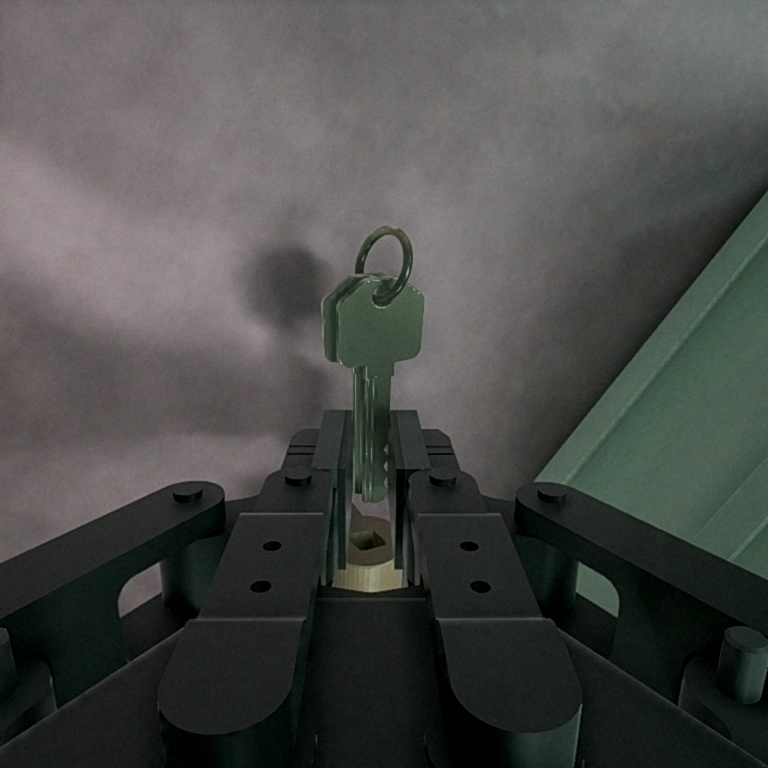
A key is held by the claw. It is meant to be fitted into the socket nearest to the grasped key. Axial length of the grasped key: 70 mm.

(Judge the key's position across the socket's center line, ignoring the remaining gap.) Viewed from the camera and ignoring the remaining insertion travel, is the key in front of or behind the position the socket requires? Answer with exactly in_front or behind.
behind
